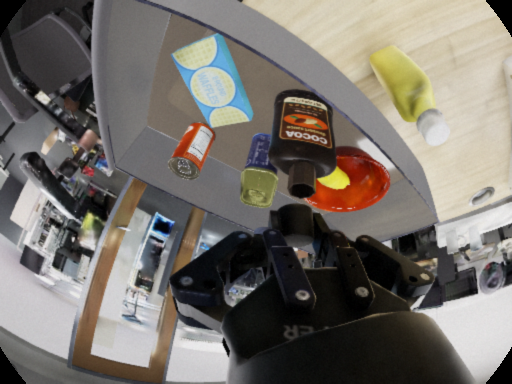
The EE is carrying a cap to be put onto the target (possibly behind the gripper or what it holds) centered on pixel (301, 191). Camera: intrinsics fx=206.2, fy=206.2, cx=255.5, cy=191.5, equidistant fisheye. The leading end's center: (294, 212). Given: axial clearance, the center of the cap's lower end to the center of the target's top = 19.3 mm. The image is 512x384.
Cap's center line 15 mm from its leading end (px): (294, 228)
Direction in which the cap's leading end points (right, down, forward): [0.06, -0.82, 0.57]
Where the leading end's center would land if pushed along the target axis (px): (296, 193)
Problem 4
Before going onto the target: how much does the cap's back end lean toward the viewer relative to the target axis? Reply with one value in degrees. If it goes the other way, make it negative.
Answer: 0
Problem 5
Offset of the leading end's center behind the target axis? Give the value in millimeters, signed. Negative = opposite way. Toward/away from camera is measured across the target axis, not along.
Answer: 4.2
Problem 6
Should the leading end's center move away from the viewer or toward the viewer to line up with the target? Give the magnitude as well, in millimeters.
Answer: 4.2 mm toward
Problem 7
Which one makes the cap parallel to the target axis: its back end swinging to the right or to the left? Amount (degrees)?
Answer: 7° left
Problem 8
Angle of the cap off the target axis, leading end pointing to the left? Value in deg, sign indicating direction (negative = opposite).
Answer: 7
